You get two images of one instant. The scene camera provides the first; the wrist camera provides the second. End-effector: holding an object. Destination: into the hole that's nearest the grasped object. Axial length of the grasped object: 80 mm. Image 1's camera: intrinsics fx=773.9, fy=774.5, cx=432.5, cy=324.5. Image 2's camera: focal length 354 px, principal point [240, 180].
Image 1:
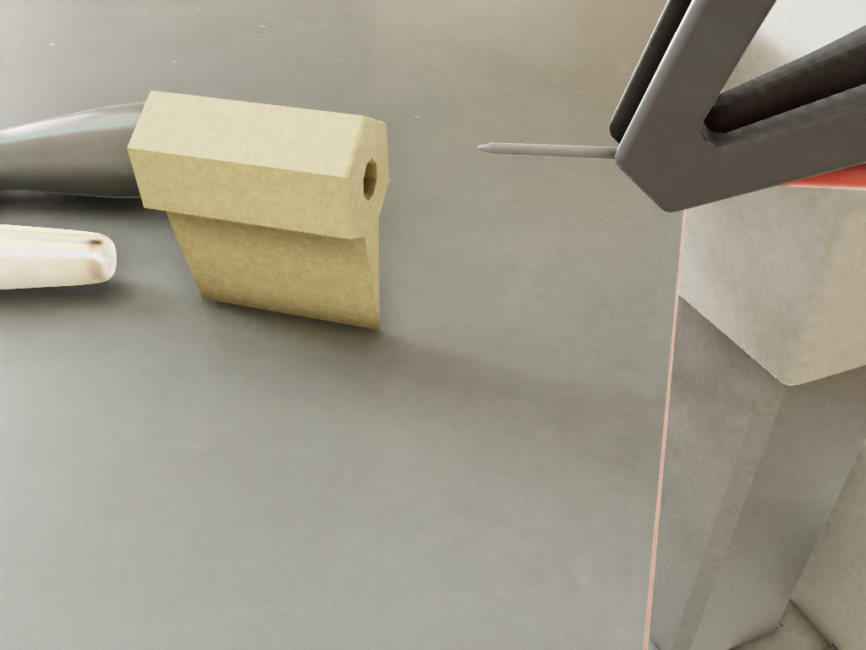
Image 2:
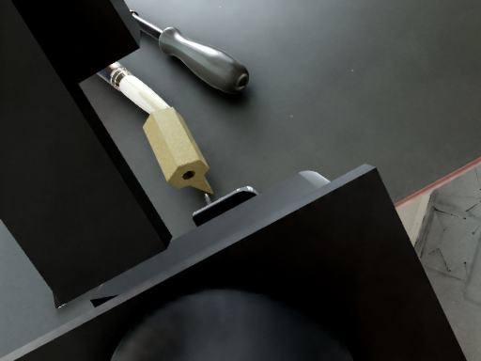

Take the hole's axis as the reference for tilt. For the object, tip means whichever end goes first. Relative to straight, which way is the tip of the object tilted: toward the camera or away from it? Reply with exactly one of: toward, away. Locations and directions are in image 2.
away
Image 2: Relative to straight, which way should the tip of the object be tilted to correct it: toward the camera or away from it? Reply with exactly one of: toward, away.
toward
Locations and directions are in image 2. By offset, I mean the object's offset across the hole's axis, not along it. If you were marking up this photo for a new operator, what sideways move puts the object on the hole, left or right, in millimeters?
Left, 4 mm
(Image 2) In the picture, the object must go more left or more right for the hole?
More left
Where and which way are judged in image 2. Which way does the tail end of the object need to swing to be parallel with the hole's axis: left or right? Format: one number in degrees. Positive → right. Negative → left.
2
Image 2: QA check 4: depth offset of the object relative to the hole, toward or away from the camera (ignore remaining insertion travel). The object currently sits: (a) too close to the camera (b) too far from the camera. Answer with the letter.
a
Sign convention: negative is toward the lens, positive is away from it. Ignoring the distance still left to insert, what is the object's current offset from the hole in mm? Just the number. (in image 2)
-8
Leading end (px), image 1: [478, 148]
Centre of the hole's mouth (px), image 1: [370, 179]
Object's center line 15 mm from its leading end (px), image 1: [556, 150]
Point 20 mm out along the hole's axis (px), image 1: [469, 193]
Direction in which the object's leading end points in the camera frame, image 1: [-0.96, -0.10, 0.28]
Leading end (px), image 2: [205, 193]
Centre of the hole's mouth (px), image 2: [188, 175]
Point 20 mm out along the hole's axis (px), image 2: [202, 202]
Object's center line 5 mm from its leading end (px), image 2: [208, 200]
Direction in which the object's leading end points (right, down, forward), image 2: [-0.40, -0.74, 0.54]
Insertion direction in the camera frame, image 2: [-0.44, -0.77, 0.45]
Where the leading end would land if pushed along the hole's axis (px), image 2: [191, 165]
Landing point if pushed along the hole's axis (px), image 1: [377, 135]
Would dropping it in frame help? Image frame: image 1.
Yes
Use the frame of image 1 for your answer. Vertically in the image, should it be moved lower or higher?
Lower
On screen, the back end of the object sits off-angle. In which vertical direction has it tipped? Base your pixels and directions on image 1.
Up
